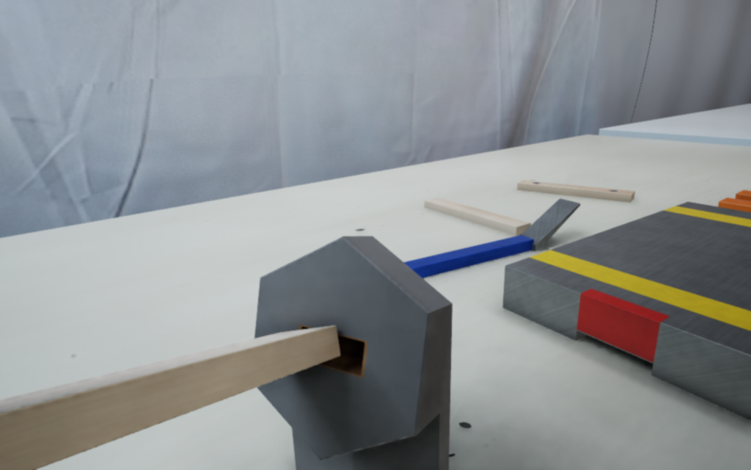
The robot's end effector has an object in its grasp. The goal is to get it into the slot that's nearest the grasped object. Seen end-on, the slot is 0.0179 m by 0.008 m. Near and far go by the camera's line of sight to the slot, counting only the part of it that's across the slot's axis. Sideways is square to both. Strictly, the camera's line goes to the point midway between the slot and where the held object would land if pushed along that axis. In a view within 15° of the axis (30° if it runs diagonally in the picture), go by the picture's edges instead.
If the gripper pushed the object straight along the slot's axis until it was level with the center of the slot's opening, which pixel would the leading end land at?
[312, 342]
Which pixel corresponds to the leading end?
[309, 343]
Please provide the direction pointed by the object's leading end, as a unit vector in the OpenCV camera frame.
[0.46, 0.03, 0.89]
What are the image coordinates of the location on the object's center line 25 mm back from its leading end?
[236, 365]
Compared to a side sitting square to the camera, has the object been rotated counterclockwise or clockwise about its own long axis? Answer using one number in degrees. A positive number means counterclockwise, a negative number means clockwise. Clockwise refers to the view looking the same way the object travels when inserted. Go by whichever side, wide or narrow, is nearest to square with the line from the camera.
-8
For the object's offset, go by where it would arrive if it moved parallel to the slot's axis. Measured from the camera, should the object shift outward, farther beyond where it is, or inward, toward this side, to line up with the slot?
Inward
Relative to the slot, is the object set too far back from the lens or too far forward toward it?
Too far back from the lens, 4.2 mm.
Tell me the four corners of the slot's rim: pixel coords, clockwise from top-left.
[301, 326], [364, 342], [361, 375], [298, 357]
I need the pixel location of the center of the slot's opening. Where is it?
[330, 350]
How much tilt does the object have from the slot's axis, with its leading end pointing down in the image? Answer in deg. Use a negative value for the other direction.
2
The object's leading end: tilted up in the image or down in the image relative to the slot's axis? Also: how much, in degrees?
2° down
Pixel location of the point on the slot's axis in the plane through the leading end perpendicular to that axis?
[327, 351]
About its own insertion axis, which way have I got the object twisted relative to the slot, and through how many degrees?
Counterclockwise, through 18 degrees.
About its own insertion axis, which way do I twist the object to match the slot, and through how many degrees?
Clockwise, through 18 degrees.
